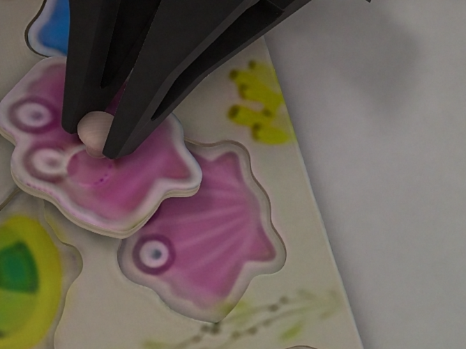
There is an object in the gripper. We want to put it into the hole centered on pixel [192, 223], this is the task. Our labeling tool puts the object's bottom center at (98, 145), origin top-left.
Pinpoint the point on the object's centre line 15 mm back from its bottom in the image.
(102, 112)

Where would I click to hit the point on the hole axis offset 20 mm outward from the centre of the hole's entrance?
(193, 205)

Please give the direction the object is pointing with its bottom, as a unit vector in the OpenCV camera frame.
[-0.34, 0.50, 0.79]

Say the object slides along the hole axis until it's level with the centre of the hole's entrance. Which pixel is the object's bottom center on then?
(104, 168)

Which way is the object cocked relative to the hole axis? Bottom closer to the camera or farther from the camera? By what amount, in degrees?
closer, 17°

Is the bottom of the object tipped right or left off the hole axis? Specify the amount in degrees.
left, 11°

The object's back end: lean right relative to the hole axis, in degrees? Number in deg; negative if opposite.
+11

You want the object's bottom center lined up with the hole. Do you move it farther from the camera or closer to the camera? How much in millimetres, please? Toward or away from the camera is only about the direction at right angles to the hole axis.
closer, 21.6 mm

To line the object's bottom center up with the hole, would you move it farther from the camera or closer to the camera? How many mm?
closer, 21.6 mm
